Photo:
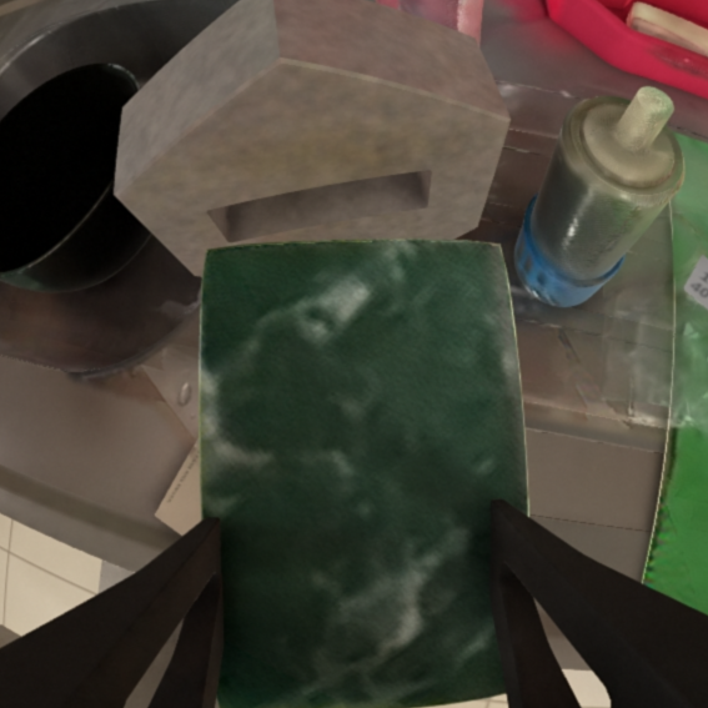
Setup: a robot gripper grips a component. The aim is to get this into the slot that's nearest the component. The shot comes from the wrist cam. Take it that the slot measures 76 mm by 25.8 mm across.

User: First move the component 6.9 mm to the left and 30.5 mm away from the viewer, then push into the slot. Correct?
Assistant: No. Swing the component's back end 6° to the right, pivoting on its leading end. Roll it 7° anticlockwise, as seen from its back end. Then make that move, and slide it straight in.

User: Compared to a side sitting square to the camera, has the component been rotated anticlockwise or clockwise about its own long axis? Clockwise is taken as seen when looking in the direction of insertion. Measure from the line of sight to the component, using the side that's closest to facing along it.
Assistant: clockwise

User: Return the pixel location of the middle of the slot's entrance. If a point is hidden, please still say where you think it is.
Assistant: [322, 206]

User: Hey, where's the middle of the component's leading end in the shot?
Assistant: [353, 256]

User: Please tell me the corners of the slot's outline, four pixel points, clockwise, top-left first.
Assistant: [205, 210], [432, 169], [427, 208], [228, 243]

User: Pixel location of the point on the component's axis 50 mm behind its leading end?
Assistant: [362, 449]

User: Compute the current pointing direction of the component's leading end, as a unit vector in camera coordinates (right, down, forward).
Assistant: [-0.04, -0.99, 0.16]

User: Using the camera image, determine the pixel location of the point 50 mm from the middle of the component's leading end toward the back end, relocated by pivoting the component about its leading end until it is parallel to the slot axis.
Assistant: [383, 447]

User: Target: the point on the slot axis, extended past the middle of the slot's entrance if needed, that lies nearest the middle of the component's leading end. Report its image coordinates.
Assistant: [336, 300]

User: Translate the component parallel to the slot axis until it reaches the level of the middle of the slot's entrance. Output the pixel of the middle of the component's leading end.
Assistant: [335, 151]
